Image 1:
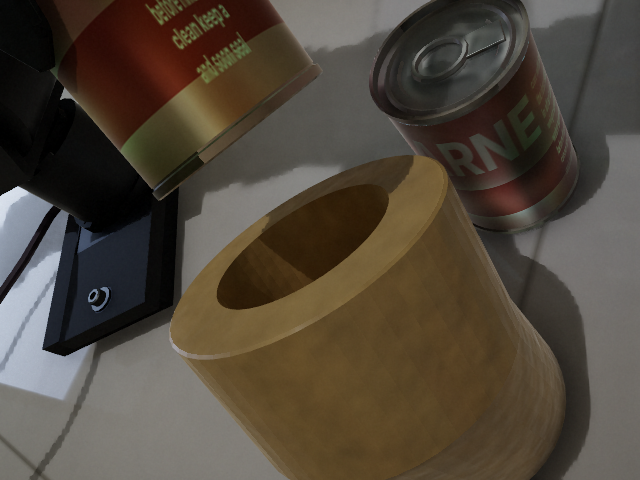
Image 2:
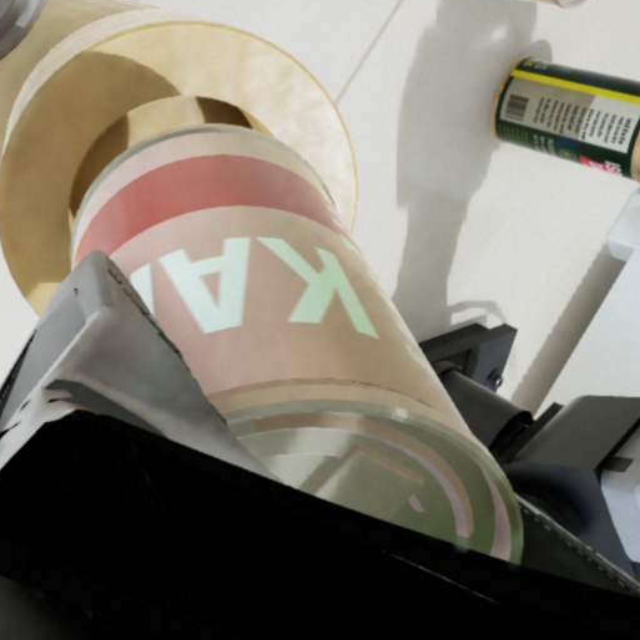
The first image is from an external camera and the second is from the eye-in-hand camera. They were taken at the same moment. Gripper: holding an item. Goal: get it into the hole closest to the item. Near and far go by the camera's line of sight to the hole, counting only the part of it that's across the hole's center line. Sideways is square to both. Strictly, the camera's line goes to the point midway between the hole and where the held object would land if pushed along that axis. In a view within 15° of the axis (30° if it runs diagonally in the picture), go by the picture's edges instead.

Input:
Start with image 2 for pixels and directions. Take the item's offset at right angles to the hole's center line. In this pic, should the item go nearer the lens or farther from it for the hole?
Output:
Farther
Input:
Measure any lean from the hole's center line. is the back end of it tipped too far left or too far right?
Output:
left
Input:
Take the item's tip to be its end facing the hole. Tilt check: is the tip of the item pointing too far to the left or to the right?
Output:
right
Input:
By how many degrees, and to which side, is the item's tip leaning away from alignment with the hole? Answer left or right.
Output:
8.3 degrees, right
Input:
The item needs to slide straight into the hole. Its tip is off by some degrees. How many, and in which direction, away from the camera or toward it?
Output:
3.5 degrees, toward the camera.
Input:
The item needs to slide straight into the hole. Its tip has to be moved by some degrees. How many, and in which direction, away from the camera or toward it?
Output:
3.5 degrees, away from the camera.
